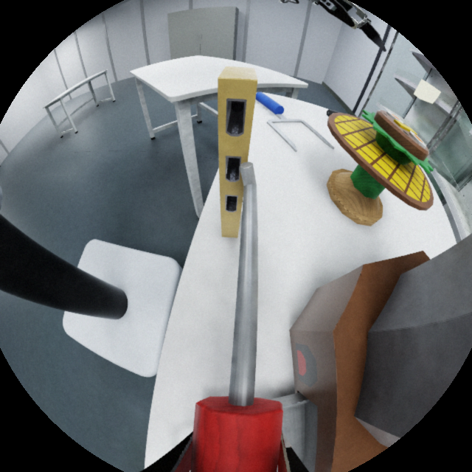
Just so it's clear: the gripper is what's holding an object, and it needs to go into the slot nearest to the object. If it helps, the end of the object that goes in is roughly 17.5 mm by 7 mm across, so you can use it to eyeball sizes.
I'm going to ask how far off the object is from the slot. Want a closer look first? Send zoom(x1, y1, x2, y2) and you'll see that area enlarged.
zoom(170, 130, 340, 300)
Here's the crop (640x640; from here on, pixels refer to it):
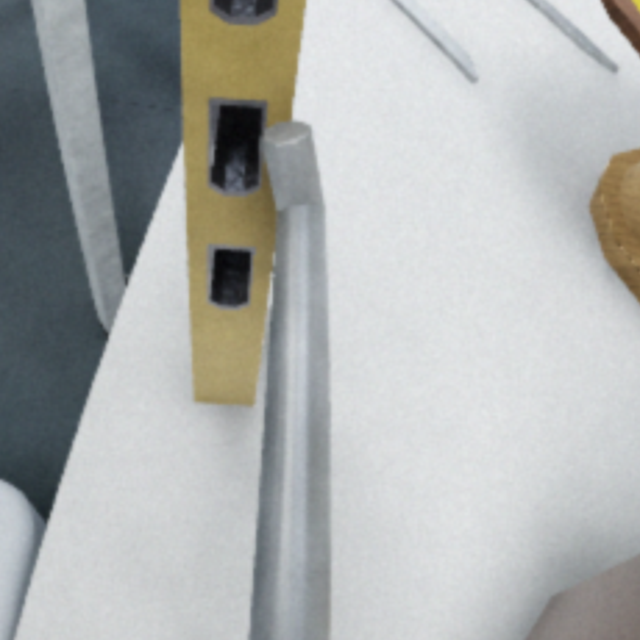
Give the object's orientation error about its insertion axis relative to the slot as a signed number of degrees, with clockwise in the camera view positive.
-15°
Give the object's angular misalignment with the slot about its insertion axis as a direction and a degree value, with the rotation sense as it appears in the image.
anticlockwise 15 deg
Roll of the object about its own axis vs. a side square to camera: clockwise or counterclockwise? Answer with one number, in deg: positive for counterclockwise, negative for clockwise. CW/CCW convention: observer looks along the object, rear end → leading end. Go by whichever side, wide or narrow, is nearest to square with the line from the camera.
10
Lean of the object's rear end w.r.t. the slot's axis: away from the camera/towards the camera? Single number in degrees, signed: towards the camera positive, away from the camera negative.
12
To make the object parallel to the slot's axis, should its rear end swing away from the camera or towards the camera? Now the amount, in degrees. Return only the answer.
away, 12 deg
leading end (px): [296, 170]
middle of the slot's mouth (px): [235, 150]
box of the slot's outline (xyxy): [210, 104, 263, 191]
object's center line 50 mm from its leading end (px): [288, 438]
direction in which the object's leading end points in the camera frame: [0.07, -0.77, 0.64]
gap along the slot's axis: 4.7 mm
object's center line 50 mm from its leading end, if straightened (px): [293, 486]
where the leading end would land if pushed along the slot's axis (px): [296, 149]
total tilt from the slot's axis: 12 deg
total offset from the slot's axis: 9.5 mm
